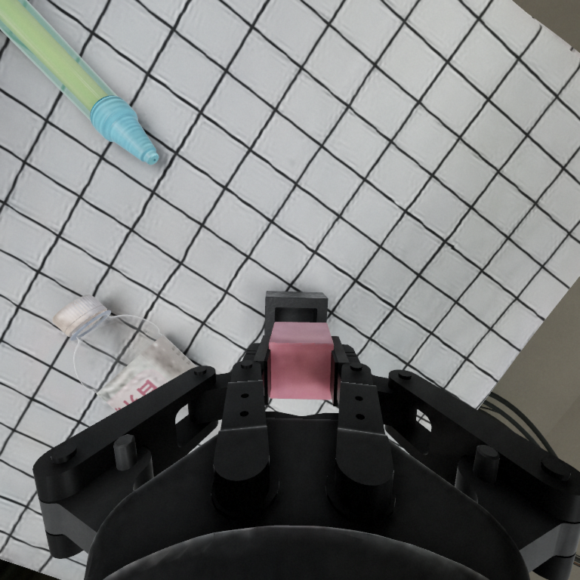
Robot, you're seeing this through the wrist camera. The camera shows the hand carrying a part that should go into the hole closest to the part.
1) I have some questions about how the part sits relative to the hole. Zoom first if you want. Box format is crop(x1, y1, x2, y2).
crop(180, 240, 340, 400)
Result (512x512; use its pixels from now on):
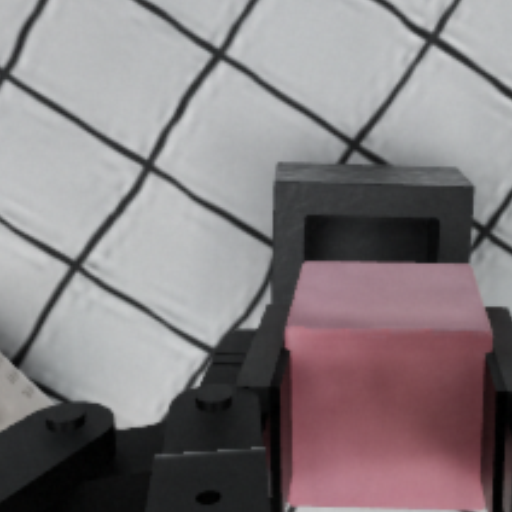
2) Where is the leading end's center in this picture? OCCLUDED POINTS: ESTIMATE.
(386, 337)
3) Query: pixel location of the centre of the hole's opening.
(370, 280)
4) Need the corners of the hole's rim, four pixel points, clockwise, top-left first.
(304, 214), (440, 218), (432, 343), (300, 340)
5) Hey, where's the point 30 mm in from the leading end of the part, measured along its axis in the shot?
(387, 414)
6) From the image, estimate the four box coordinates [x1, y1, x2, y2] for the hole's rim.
[300, 214, 440, 343]
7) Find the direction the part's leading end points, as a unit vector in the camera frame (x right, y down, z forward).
[0.03, -0.21, 0.98]
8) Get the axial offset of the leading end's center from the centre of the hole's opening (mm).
60 mm
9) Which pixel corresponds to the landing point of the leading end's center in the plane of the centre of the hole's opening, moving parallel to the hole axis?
(364, 251)
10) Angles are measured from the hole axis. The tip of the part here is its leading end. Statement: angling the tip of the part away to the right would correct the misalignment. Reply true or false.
false
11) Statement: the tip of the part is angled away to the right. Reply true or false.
true
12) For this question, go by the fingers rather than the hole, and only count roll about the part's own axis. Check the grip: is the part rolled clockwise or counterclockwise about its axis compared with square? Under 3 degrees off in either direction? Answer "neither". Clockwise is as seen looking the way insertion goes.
neither
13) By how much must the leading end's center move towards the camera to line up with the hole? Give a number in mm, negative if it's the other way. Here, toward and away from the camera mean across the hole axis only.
-8
